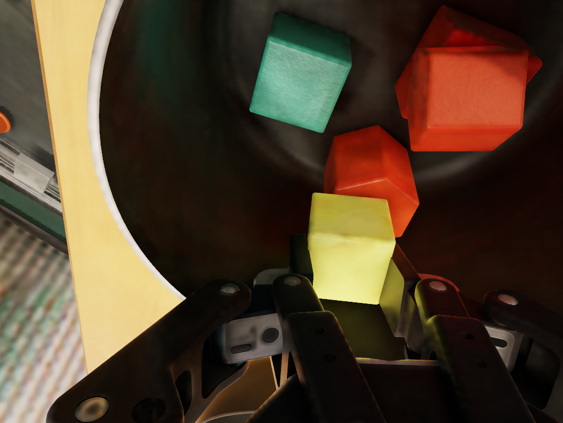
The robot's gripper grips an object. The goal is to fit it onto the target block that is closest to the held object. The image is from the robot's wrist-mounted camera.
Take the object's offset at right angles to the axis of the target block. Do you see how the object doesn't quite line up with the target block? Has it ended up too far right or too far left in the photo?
It's ended up too far left.

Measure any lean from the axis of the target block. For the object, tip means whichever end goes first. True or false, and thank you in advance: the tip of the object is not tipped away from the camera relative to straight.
False

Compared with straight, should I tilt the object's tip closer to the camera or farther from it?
Closer to the camera.

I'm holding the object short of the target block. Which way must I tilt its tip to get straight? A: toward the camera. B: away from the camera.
A
